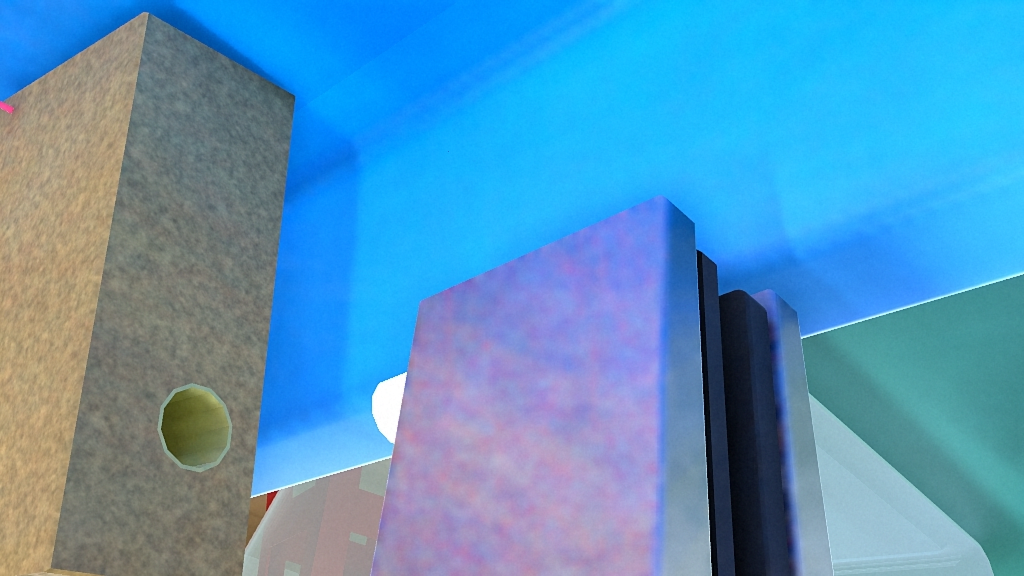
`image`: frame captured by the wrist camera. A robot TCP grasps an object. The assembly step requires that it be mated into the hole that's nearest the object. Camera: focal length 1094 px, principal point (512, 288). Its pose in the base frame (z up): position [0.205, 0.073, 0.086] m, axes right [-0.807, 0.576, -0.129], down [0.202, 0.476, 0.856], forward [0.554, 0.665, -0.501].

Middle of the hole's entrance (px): (196, 427)
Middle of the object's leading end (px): (397, 412)
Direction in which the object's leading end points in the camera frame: [-0.76, 0.32, 0.56]
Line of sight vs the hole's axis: 37°
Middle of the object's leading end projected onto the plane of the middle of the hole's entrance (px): (236, 447)
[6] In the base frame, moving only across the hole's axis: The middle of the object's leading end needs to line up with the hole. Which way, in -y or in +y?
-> -y
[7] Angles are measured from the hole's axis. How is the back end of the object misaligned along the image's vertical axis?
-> Tilted up
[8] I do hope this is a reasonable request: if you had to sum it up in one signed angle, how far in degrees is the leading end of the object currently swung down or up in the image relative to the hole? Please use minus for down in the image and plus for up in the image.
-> -6°
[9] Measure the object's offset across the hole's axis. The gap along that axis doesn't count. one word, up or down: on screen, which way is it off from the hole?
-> down
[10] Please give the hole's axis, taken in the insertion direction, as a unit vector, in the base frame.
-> [1.00, 0.05, 0.00]
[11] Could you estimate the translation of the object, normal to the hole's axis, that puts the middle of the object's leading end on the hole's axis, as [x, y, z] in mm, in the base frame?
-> [0.2, -5.3, 0.0]
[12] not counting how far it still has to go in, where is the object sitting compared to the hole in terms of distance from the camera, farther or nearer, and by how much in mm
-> farther, 4.4 mm
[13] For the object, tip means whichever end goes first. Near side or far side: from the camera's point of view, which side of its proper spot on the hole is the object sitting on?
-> Far side
